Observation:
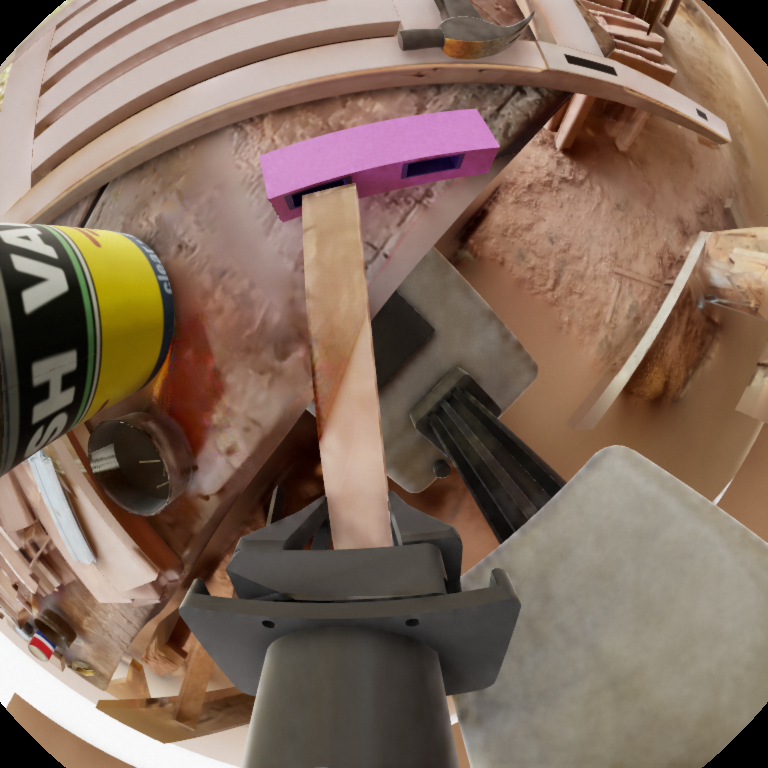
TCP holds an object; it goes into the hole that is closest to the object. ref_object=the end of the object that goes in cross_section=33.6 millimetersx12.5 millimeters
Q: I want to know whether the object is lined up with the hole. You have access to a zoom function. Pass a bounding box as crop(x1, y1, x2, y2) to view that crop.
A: crop(200, 120, 430, 350)
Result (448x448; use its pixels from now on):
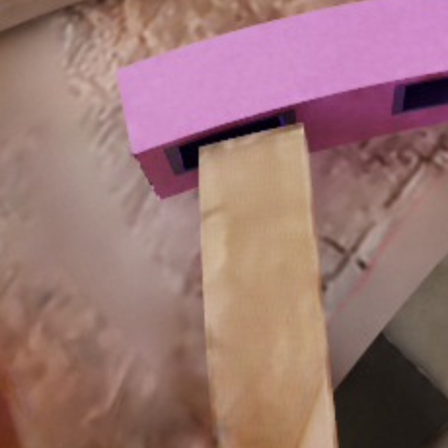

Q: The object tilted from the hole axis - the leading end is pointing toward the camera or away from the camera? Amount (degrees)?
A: 1 degree away

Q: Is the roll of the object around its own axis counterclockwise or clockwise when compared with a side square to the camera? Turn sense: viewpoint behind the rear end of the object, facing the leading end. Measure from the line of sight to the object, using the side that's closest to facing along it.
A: Counterclockwise

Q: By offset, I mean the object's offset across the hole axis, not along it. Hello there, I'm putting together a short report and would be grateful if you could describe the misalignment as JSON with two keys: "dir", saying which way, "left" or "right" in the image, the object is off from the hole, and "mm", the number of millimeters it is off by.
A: {"dir": "right", "mm": 6.5}

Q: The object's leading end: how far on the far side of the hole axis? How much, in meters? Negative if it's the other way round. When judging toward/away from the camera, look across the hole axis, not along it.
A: -0.0009

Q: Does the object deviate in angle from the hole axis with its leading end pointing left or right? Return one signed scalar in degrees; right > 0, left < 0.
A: 11

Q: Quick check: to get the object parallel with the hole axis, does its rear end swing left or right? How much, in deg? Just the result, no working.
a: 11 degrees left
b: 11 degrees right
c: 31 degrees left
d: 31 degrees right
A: b

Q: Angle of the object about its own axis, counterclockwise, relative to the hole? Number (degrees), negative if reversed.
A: 6

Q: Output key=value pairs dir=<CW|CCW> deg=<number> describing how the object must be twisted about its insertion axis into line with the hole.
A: dir=CW deg=6

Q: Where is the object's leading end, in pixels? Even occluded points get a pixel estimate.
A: (253, 142)

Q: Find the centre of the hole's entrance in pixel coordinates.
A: (232, 142)

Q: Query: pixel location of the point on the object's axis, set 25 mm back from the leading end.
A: (258, 207)

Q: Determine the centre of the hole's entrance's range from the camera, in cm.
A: 22.6 cm

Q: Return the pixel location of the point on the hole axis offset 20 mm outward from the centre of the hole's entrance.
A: (246, 191)

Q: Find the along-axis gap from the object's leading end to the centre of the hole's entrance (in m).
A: 0.0032

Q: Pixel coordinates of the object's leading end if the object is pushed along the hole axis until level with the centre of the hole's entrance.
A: (251, 135)
